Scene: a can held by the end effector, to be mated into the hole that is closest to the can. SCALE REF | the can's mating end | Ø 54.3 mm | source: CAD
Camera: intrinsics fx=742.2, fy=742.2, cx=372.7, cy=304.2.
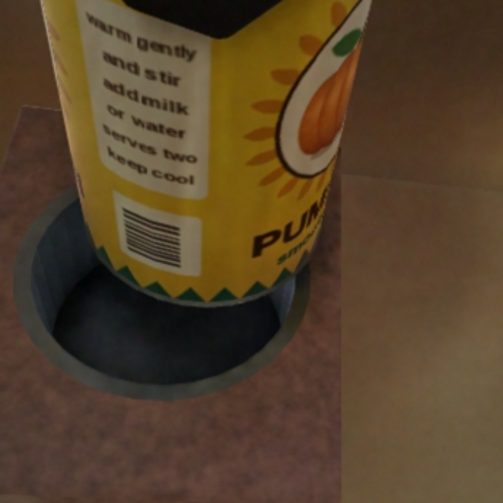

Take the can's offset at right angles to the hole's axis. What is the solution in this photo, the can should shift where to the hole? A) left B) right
A
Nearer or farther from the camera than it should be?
farther
